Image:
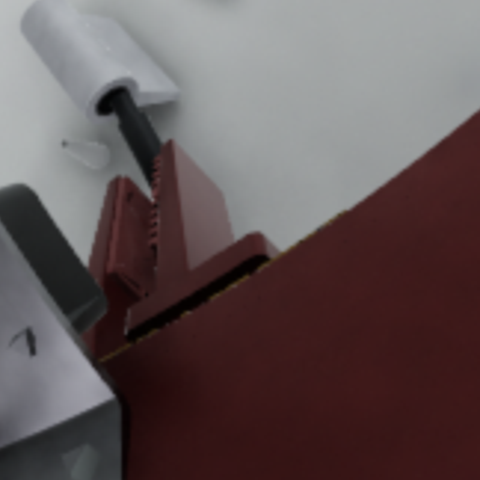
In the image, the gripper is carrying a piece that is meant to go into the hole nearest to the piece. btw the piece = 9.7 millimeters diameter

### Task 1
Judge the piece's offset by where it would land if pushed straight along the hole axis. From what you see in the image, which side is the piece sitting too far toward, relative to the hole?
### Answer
The right

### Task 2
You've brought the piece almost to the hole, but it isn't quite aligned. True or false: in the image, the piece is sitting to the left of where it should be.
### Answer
False

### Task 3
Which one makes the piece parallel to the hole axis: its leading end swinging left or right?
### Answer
Left

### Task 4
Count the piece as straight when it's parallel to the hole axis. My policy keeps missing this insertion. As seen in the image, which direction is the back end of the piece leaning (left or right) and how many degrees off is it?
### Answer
Left, 10 degrees

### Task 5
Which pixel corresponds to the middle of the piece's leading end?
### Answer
[120, 99]

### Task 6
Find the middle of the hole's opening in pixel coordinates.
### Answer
[112, 101]

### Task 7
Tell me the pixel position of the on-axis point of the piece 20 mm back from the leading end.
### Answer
[149, 151]

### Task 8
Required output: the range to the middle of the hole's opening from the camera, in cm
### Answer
20.6 cm

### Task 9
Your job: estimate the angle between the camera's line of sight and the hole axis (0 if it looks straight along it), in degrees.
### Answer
57 deg

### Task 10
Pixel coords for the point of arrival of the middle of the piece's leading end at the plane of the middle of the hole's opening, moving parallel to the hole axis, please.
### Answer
[118, 97]
